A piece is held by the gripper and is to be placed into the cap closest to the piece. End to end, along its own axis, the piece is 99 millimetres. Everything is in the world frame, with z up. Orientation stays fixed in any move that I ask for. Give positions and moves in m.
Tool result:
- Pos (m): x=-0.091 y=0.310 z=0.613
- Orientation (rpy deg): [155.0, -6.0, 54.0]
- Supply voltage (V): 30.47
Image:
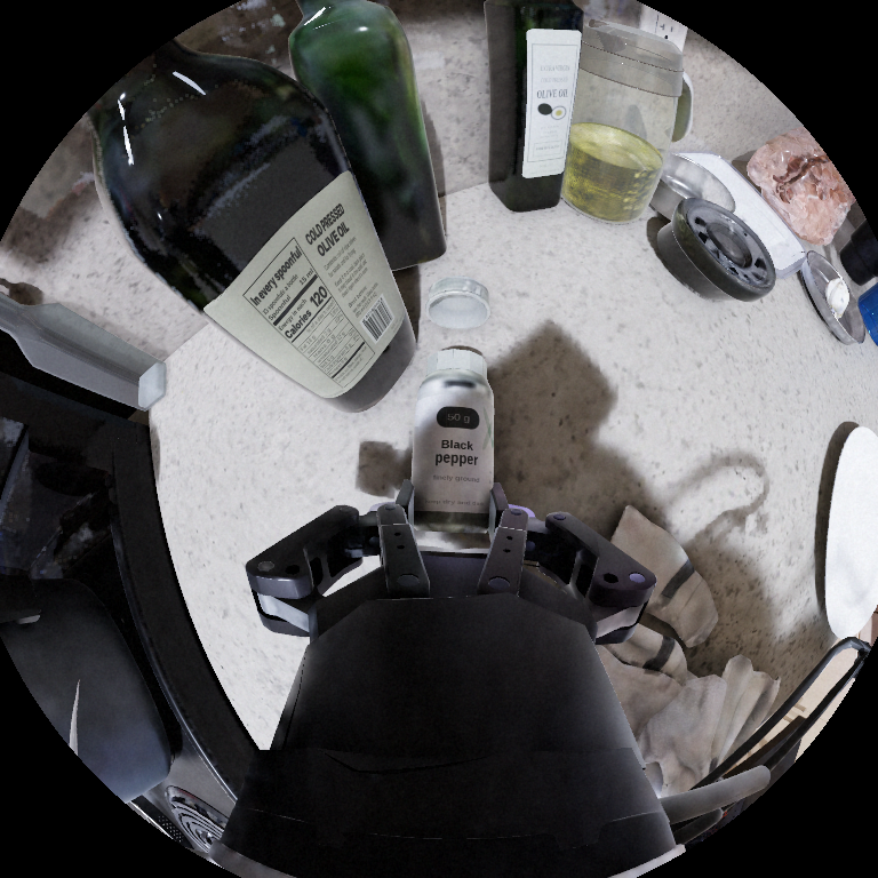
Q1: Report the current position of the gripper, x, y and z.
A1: x=-0.091 y=0.310 z=0.613
